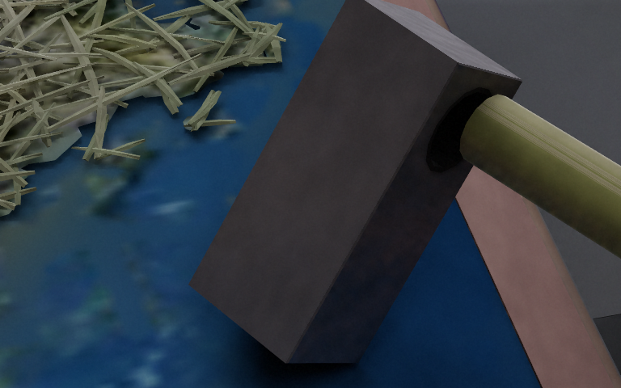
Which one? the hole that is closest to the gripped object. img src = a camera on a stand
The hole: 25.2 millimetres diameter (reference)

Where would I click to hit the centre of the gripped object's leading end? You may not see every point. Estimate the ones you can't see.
(484, 127)

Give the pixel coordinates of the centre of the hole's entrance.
(459, 130)

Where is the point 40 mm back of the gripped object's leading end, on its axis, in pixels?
(593, 194)

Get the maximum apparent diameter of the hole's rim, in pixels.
88 px

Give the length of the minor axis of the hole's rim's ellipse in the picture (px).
38 px

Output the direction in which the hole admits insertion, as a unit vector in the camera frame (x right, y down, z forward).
[-0.70, -0.52, 0.48]

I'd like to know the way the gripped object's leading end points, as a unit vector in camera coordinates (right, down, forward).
[-0.70, -0.48, 0.52]

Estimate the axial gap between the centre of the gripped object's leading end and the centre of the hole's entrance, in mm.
3.9 mm

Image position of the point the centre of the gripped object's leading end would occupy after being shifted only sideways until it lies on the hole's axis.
(470, 137)

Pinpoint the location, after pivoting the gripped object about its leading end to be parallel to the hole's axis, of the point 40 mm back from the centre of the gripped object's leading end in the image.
(592, 201)

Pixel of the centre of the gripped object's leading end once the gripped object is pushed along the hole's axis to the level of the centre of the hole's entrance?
(474, 120)

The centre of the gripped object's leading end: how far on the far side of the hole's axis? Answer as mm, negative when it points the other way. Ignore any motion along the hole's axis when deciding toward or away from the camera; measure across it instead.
4.4

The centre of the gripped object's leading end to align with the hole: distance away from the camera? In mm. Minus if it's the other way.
-4.4

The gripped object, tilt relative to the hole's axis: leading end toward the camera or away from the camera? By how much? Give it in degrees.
Away, 3°

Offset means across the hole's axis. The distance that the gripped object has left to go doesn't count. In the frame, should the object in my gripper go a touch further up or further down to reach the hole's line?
down

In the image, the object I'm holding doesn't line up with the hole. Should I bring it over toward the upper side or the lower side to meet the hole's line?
lower

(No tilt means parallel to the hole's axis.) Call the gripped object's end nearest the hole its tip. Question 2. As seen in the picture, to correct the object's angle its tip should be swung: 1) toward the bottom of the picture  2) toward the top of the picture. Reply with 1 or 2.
2

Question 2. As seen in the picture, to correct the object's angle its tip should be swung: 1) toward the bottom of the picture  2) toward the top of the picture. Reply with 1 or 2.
2
